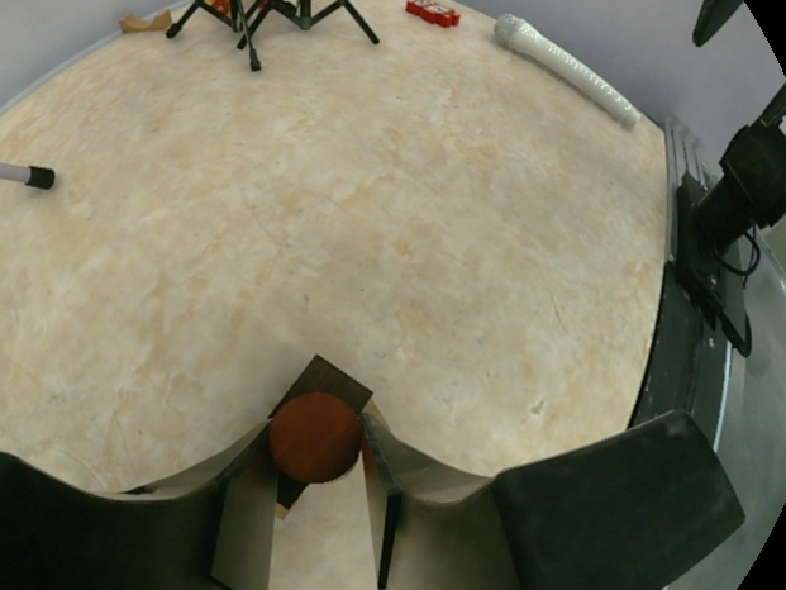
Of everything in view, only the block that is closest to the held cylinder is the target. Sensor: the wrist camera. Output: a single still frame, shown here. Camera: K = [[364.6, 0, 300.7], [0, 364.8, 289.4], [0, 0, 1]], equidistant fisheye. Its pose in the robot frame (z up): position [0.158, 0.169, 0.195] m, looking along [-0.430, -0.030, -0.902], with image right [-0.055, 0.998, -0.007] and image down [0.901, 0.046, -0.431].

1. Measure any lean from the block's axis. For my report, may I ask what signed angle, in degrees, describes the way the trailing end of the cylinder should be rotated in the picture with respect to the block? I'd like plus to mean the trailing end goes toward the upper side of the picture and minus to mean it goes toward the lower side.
-6°

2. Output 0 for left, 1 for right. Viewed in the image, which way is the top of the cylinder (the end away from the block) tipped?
0

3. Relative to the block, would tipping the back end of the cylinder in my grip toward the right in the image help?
Yes

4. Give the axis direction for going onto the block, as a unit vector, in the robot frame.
[0.00, 0.00, -1.00]

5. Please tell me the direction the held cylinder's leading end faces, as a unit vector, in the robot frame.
[0.09, 0.13, -0.99]

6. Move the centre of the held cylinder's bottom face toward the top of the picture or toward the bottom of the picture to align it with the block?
Up

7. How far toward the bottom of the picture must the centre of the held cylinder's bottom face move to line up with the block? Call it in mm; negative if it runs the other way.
-7
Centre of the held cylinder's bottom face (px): (322, 447)
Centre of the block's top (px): (303, 430)
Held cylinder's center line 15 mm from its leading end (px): (318, 443)
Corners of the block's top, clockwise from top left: (316, 352), (375, 392), (288, 511), (227, 465)
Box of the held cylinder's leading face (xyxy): [284, 411, 360, 484]
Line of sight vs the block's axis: 3°
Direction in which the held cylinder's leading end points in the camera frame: [0.13, 0.52, 0.85]
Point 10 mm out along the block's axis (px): (302, 429)
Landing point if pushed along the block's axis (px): (321, 447)
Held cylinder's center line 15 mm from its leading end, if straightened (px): (324, 447)
